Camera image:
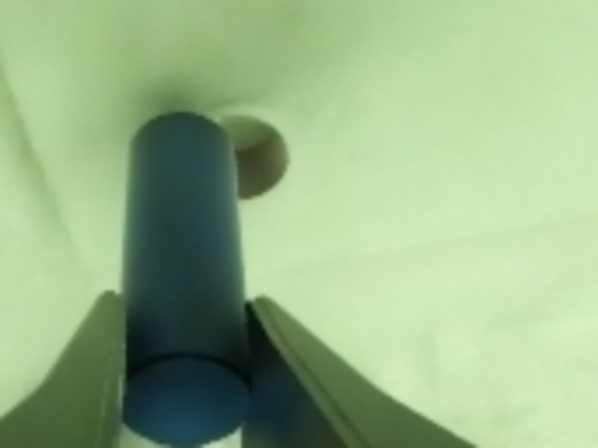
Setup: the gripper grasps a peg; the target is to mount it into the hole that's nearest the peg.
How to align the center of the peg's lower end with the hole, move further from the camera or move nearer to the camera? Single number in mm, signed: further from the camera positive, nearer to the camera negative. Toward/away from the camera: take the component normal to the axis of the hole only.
6.0

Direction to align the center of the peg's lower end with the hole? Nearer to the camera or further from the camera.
Further

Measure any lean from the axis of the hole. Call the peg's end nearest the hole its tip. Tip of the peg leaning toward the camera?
No

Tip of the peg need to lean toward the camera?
Yes

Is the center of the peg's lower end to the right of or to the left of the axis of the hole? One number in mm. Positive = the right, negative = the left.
-8.3

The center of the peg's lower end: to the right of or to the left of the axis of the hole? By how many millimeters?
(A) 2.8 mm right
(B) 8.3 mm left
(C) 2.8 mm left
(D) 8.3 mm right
B

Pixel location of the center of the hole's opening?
(235, 160)

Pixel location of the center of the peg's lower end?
(181, 155)

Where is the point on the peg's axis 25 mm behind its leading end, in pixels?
(182, 262)

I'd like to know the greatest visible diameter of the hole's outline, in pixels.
106

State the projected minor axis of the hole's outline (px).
84

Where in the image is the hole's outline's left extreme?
(182, 162)

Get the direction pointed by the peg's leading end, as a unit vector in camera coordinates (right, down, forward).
[-0.05, -0.67, 0.74]

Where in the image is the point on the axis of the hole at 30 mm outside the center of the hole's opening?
(246, 293)

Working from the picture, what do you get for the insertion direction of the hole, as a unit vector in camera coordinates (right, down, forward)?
[-0.05, -0.71, 0.70]

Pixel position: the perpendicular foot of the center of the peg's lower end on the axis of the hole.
(237, 184)

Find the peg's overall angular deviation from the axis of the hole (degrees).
3
